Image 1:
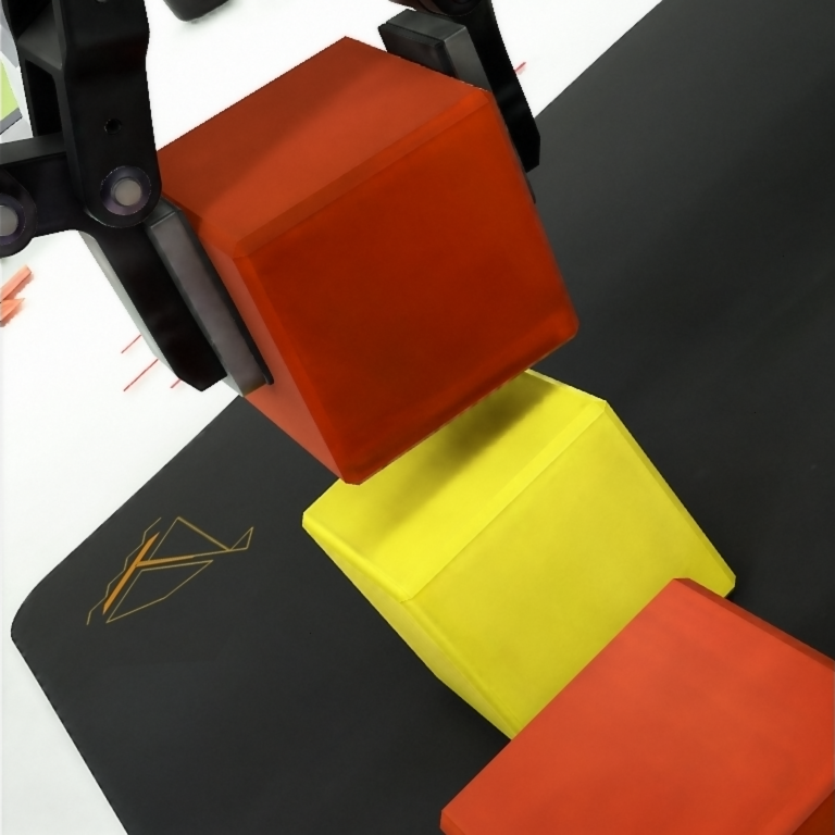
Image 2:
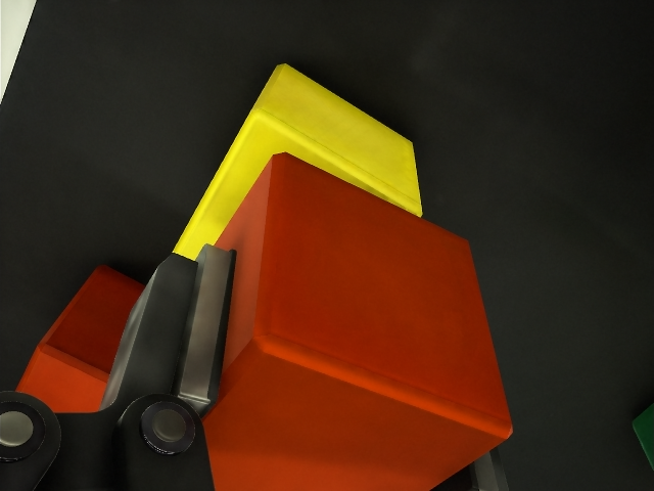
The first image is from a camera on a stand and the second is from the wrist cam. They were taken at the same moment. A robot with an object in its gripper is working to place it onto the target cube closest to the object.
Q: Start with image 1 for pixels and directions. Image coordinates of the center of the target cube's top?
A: (440, 459)

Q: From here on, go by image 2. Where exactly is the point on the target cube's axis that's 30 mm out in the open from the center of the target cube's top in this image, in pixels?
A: (276, 302)

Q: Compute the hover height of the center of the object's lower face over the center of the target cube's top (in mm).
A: 16 mm

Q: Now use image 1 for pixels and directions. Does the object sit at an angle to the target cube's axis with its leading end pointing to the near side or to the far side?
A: far side

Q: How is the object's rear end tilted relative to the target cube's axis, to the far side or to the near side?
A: near side

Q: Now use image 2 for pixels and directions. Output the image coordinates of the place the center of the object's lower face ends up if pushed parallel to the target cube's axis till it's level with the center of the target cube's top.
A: (326, 232)

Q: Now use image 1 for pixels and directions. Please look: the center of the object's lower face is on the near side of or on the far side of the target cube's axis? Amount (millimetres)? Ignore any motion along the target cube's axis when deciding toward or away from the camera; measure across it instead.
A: far side, 7 mm

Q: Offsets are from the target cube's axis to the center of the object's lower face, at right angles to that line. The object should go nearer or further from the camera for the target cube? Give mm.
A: Nearer, 7 mm.

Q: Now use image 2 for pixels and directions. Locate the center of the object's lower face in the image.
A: (322, 264)

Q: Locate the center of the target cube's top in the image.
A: (292, 237)

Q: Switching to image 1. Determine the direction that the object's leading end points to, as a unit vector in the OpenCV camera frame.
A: [0.35, 0.76, 0.55]

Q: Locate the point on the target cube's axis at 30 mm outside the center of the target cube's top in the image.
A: (343, 340)

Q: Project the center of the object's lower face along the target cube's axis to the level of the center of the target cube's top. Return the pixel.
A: (452, 426)

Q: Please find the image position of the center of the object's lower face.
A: (403, 364)

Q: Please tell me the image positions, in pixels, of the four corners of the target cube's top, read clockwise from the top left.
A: (296, 515), (477, 344), (601, 397), (397, 595)

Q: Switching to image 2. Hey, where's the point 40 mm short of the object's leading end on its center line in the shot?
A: (320, 414)

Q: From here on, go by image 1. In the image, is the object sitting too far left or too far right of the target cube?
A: Right

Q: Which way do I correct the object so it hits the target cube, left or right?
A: left

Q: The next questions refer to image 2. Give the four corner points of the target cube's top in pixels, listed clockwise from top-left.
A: (254, 111), (424, 213), (324, 341), (169, 259)

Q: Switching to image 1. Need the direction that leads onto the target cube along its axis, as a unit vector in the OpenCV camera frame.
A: [0.57, 0.70, 0.44]

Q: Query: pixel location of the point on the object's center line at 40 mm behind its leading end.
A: (319, 180)

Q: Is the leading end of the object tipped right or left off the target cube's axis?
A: left

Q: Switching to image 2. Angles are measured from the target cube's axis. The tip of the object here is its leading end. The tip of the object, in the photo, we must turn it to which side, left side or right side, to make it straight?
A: right

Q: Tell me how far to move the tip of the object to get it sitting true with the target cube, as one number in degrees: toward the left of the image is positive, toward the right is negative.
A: -6°
